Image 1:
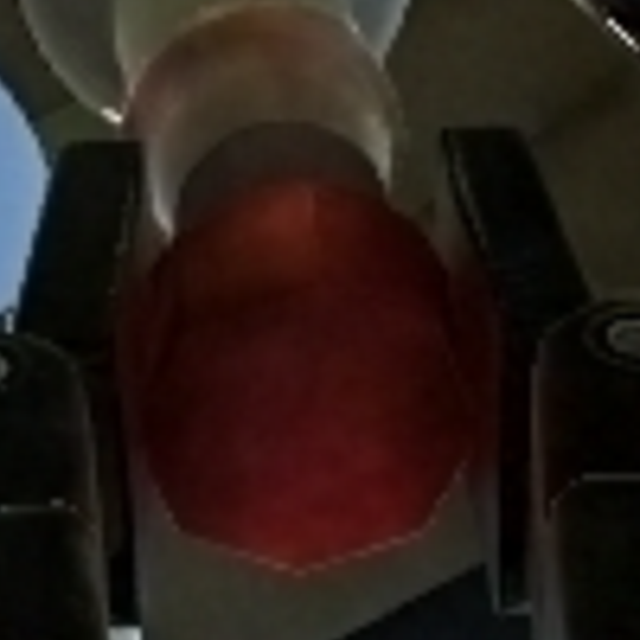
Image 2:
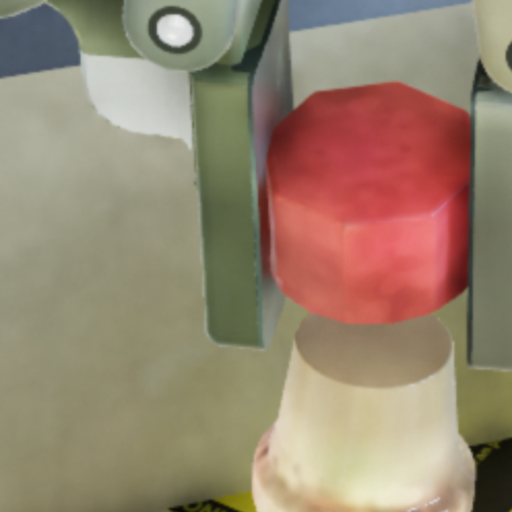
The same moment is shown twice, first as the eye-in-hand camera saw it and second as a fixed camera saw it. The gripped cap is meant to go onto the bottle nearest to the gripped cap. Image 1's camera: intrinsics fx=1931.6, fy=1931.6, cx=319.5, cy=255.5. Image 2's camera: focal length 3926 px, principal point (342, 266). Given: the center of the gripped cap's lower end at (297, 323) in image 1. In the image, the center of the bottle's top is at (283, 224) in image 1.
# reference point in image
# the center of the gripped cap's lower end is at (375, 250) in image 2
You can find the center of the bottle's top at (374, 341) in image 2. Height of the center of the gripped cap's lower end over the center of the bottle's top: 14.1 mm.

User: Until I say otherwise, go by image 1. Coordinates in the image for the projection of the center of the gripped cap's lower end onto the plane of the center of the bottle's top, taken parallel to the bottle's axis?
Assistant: (280, 251)

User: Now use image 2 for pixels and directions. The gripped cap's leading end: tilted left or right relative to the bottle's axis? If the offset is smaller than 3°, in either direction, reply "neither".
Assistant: Right

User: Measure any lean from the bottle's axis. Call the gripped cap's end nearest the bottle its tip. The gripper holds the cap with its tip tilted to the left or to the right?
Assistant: The tip is tilted to the right.

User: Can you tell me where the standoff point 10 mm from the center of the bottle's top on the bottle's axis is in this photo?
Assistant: (379, 269)

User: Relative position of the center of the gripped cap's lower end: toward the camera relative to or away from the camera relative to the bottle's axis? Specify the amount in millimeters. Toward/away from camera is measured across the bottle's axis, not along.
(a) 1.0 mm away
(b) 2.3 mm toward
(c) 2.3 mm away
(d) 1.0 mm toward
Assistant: b

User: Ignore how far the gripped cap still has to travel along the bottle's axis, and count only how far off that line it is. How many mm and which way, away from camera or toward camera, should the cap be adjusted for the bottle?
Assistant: 2.3 mm away from the camera.

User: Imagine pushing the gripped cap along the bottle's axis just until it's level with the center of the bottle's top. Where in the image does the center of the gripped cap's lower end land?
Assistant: (368, 352)

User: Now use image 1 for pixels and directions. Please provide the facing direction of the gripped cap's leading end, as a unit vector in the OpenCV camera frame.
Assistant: [-0.05, -0.51, 0.86]

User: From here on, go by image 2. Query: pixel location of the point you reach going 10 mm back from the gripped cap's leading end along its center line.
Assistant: (373, 182)

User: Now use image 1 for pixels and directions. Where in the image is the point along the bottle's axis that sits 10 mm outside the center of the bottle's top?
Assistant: (295, 272)

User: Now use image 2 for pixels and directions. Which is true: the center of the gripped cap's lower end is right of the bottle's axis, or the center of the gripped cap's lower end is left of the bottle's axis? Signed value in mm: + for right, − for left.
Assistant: -0.6

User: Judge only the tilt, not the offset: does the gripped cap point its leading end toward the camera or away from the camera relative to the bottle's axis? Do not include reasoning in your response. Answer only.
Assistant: Away

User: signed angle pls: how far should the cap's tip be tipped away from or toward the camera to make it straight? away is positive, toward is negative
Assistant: -7°

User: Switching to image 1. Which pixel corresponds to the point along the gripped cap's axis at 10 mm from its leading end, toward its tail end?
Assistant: (303, 397)
